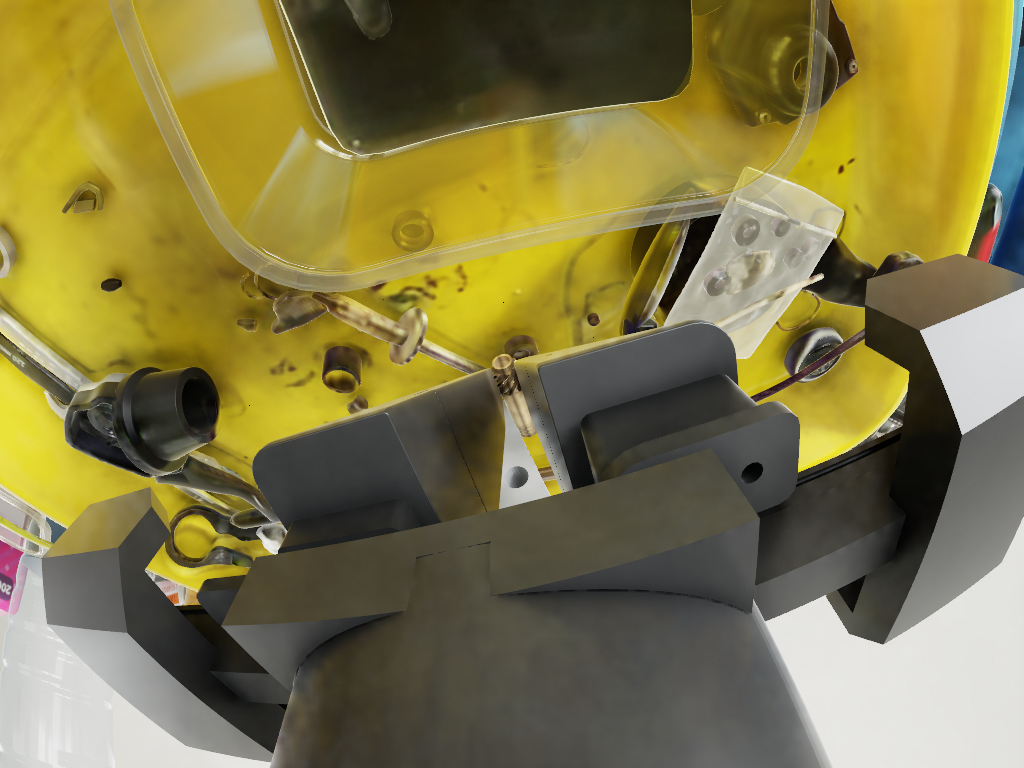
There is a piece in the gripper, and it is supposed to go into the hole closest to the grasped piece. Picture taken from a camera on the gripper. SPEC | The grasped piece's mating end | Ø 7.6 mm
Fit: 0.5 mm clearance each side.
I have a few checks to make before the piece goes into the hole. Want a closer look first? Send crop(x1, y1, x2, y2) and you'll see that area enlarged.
crop(430, 320, 630, 520)
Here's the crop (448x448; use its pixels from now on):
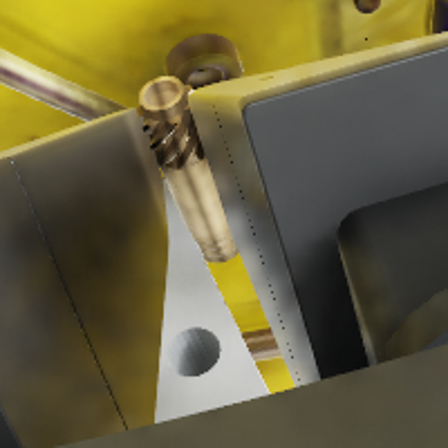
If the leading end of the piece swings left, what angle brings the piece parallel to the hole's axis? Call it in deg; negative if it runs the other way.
0.1
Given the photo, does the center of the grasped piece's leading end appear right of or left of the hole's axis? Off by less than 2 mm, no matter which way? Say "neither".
right
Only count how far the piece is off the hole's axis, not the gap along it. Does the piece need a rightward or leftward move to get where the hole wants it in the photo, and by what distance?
Leftward, 10 mm
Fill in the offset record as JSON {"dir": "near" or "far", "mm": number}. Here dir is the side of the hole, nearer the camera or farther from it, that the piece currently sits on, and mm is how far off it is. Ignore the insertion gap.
{"dir": "far", "mm": 9}
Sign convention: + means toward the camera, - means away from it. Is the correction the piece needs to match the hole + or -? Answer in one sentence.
The correction is +.
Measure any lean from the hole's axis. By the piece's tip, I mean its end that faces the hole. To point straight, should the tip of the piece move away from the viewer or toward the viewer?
away
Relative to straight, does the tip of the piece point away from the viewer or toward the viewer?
toward
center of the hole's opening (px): (193, 352)
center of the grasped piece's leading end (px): (220, 244)
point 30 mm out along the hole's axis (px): (141, 248)
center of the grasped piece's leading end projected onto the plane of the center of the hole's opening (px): (235, 281)
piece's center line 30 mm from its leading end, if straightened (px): (172, 118)
